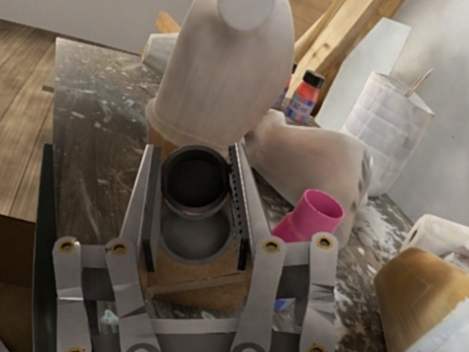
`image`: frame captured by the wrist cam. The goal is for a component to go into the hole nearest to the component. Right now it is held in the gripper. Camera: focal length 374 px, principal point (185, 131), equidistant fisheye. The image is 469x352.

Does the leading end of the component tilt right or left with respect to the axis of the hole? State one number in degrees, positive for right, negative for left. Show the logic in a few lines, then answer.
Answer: Leading end at (195, 187)
10 mm back along its center line: (195, 182)
If it were straight, that would be at (194, 179)
The difference has a component of 0.6 px right
At about 1.96 px/mm, that's 0.6 / 1.96 = 0.3 mm
Its rear end leans asin(0.3 / 10) = 2° that way, so its leading end points left
So: -2

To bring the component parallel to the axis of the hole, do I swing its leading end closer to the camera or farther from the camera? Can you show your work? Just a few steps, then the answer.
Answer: If it were straight, the component would be seen about 24° from end-on
It's seen about 16° from end-on
Its rear end leans 24 - 16 = 8° closer to the camera, so its leading end points farther from the camera
So: closer

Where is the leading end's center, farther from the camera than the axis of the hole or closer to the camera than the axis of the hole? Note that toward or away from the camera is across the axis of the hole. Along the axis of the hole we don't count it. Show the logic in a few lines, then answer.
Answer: Leading end at (195, 187), hole at (195, 225)
Gap along the axis ≈ 8.0 mm
Pushed straight in, it lands at (196, 193)
Its miss has a component of 31.2 px farther from the camera
Scale that way ≈ 1.71 px/mm
Offset = 31.2 / 1.71 = 18.2 mm
So: farther

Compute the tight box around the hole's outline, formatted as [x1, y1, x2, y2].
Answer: [160, 193, 230, 259]

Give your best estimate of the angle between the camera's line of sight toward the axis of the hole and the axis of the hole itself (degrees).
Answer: 19

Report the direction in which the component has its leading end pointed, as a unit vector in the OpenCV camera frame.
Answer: [0.04, 0.42, 0.91]

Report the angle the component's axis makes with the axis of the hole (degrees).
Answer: 9
